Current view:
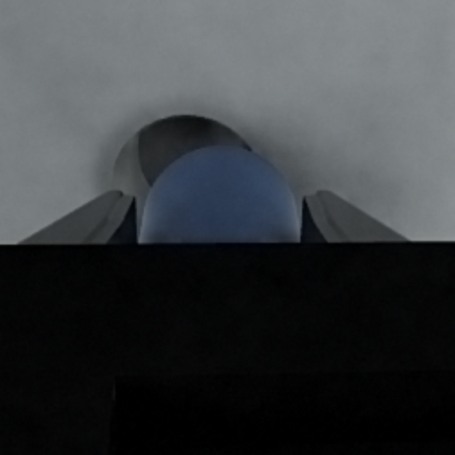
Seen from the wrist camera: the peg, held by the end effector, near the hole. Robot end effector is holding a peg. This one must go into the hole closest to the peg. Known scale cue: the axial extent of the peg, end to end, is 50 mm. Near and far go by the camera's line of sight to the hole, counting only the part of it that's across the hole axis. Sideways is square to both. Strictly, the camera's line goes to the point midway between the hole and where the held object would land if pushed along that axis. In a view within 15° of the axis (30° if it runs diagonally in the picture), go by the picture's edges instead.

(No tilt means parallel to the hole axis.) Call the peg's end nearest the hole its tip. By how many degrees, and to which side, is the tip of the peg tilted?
5° to the left
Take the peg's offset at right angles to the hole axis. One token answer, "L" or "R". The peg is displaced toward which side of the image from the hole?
R
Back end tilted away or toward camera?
toward
